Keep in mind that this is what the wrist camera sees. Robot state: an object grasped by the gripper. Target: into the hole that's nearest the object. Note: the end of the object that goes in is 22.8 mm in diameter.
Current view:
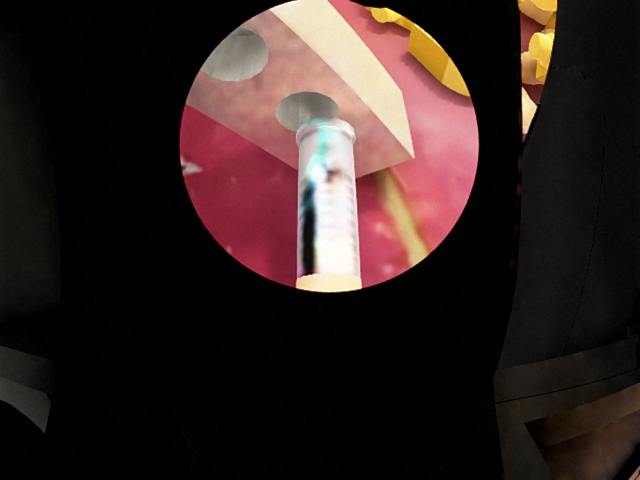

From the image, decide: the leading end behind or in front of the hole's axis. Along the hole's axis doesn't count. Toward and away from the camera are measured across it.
behind

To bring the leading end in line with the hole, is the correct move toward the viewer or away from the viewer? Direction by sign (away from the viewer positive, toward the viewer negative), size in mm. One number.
-10

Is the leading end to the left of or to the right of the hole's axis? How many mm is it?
7 mm right

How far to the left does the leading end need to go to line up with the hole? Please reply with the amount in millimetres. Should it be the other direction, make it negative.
7

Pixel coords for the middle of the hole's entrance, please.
(307, 113)

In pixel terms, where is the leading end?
(325, 134)

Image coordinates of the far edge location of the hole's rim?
(308, 133)

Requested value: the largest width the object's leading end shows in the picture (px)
59

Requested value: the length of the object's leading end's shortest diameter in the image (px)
35

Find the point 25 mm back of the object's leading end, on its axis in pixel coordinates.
(326, 189)

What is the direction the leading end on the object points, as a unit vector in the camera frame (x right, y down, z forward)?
[-0.01, -0.94, 0.33]

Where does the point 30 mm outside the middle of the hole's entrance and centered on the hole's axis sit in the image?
(307, 182)

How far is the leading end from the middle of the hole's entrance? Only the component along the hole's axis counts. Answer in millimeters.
2 mm

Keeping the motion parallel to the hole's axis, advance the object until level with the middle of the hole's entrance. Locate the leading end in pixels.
(325, 129)

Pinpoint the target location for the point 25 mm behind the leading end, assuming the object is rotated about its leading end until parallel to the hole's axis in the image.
(327, 189)
